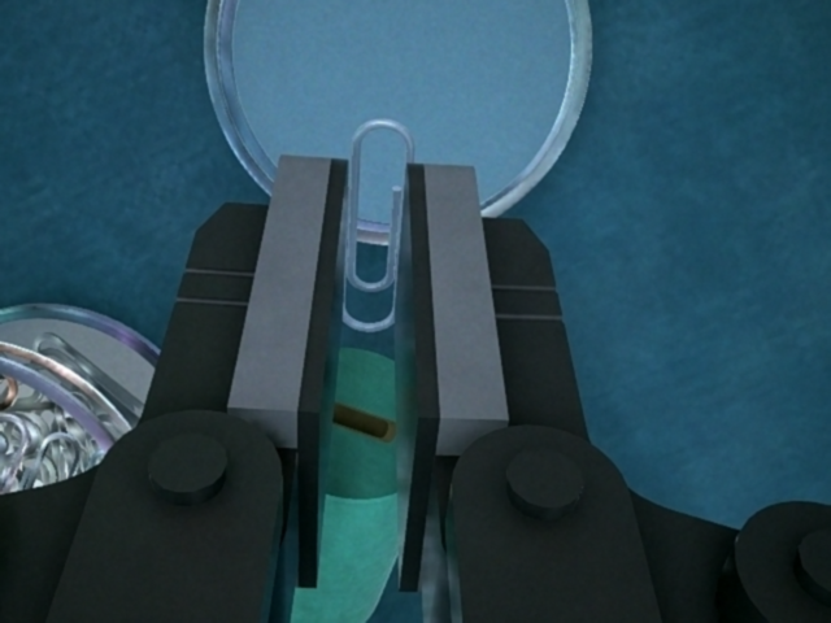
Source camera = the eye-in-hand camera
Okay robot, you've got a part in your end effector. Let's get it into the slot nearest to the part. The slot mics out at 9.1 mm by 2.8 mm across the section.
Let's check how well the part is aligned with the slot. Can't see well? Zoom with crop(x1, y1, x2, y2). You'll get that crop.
crop(160, 110, 620, 570)
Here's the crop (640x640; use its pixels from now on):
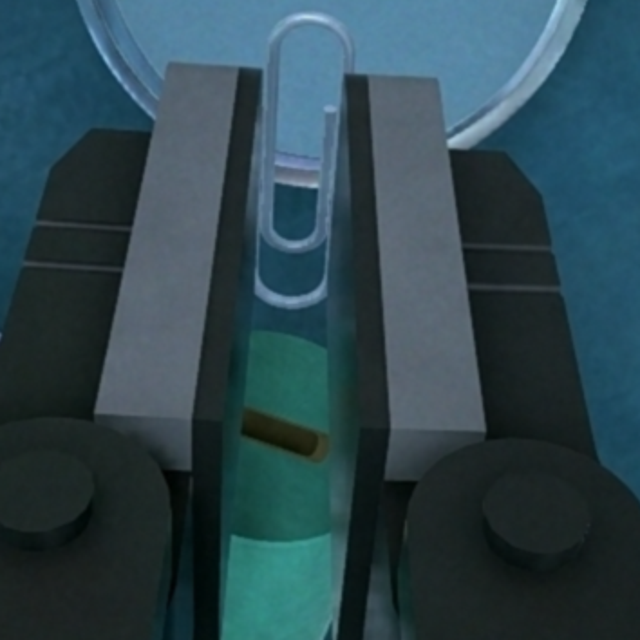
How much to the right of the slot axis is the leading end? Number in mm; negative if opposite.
-1.1
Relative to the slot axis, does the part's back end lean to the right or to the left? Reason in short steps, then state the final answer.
Leading end at (289, 306)
20 mm back along its center line: (300, 106)
If it were straight, that would be at (337, 130)
The difference has a component of 42.4 px to the left
At about 13.64 px/mm, that's 42.4 / 13.64 = 3.1 mm
Its back end leans asin(3.1 / 20) = 9° that way, so its leading end points to the right
Answer: Left
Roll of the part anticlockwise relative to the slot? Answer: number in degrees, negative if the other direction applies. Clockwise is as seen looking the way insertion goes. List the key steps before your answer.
Across its leading end, its midline runs from (253, 304) to (324, 309)
Matched to the slot, that would run from (255, 299) to (323, 314)
So it's rolled about 13° anticlockwise
Answer: +13
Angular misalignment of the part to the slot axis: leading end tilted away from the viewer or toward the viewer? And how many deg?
5° toward
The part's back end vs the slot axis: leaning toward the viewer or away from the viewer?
Away
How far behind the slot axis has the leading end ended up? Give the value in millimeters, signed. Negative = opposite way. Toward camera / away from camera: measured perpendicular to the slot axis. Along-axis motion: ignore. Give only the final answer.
+4.0
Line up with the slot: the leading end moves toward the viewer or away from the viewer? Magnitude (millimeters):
4.0 mm toward
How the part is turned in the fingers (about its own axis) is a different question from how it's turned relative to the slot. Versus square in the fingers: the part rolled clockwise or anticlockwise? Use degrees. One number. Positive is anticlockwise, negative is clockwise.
-1
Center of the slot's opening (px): (267, 429)
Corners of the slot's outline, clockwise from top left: (223, 401), (321, 435), (312, 459), (213, 424)
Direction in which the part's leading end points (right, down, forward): [-0.07, 0.75, 0.65]
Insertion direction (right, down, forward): [-0.21, 0.66, 0.72]
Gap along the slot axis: 11.8 mm
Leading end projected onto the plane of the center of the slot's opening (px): (265, 391)
